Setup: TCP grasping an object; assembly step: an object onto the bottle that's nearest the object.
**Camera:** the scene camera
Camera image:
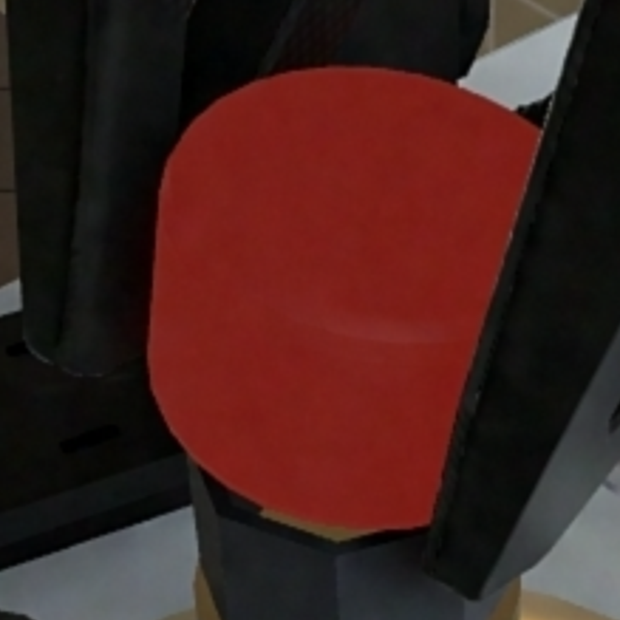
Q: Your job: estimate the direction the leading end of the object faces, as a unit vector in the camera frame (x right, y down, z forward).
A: [-0.18, 0.69, 0.70]

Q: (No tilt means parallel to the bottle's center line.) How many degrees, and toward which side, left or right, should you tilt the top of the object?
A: 9 degrees, left

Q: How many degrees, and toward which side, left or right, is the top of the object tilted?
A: 9 degrees, right

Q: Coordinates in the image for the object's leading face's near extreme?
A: x=360, y=539

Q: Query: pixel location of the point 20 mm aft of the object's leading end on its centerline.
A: x=388, y=189

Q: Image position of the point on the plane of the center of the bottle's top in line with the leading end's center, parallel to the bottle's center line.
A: x=356, y=435

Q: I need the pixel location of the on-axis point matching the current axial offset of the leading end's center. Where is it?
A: x=348, y=386

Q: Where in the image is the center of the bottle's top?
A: x=350, y=433

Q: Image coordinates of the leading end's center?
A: x=353, y=387

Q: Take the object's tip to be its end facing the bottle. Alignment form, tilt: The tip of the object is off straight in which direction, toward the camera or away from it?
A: The tip is off straight by 3° away from the camera.

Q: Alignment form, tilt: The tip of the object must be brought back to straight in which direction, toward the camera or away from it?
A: The tip must be brought back 3° toward the camera.

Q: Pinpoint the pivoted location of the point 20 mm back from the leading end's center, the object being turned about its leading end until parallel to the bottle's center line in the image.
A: x=343, y=179
